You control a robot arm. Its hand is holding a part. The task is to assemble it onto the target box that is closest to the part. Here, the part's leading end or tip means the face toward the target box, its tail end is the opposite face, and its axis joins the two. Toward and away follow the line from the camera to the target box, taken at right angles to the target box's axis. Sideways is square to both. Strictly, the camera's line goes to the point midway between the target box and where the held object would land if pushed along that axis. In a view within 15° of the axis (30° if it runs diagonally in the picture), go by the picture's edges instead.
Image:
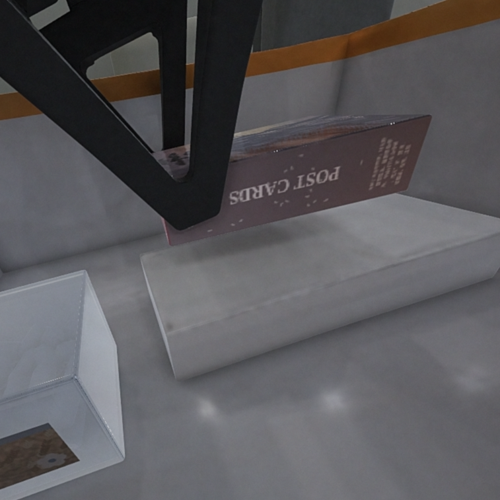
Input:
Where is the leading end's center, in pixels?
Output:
(253, 197)

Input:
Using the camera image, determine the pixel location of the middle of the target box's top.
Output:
(306, 240)

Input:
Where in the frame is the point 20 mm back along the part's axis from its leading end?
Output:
(253, 147)

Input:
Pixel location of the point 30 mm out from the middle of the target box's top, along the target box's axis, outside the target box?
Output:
(317, 171)

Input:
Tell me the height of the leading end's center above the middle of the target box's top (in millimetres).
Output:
22 mm

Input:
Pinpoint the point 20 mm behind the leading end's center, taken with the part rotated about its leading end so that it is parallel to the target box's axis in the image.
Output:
(255, 147)

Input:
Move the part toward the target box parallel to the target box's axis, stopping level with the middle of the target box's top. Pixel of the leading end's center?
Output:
(252, 240)

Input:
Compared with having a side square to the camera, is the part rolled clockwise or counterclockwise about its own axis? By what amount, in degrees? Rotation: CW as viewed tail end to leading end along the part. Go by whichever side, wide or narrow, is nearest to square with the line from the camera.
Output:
counterclockwise, 25°

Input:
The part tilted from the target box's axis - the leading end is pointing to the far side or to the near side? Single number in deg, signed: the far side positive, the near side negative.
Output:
1

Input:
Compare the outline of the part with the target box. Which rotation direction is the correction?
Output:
Counterclockwise

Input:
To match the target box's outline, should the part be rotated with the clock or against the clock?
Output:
against

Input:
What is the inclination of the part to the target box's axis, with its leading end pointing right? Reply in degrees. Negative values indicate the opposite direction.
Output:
2

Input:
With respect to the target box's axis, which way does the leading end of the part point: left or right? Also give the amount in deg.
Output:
right, 2°
